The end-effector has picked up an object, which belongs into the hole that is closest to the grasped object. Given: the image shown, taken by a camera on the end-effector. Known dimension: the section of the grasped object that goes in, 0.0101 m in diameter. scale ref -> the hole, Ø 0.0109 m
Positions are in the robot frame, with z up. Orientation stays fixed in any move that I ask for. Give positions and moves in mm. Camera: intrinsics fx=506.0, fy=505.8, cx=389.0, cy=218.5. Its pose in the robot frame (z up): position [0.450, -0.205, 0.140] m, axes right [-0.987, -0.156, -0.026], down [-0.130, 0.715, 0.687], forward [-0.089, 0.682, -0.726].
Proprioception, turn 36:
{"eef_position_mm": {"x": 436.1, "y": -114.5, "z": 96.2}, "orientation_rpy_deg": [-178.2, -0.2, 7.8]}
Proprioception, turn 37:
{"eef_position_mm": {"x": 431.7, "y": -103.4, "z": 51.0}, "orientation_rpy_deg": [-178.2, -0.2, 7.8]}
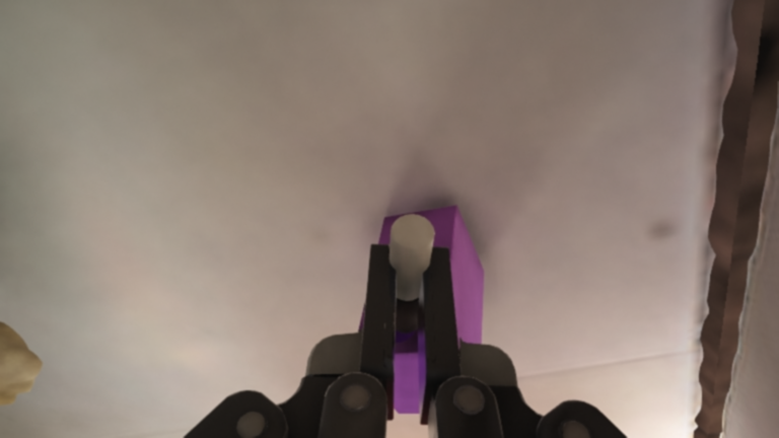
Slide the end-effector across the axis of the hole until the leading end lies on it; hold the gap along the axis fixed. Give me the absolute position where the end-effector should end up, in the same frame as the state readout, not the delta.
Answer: {"x": 434.4, "y": -101.8, "z": 51.1}

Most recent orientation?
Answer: [-178.2, -0.2, 7.8]

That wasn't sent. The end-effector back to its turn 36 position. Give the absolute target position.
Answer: {"x": 436.1, "y": -114.5, "z": 96.2}
